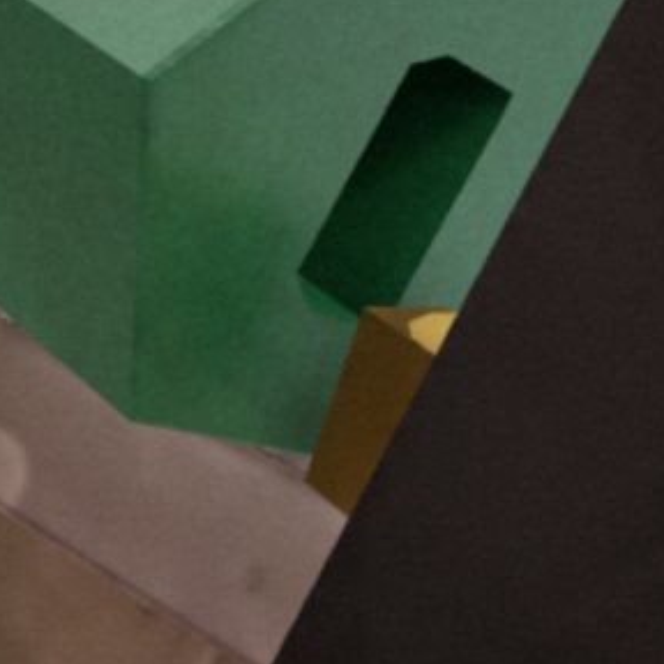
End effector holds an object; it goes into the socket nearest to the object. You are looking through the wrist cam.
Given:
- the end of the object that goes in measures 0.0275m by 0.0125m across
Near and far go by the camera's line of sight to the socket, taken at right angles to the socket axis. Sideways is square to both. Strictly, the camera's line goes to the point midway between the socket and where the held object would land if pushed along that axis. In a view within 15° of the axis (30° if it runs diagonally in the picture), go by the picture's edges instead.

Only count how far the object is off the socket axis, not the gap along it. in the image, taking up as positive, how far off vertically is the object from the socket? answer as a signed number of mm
-20.6 mm
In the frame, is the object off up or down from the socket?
down
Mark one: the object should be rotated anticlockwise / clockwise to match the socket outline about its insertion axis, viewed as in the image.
clockwise
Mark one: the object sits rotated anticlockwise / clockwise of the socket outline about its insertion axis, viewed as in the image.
anticlockwise
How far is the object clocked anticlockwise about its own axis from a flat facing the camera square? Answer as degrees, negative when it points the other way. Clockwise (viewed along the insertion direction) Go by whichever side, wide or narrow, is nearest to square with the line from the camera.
28
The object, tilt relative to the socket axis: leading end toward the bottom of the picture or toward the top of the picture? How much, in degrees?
0°
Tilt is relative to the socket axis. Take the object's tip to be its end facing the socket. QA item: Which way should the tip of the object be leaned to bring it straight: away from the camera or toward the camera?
The tip should be leaned 2° toward the camera.
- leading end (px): (374, 393)
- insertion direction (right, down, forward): [-0.73, -0.49, 0.48]
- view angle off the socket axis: 50°
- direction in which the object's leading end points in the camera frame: [-0.72, -0.48, 0.51]
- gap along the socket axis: 11.8 mm
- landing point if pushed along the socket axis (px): (310, 344)
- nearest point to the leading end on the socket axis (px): (469, 238)
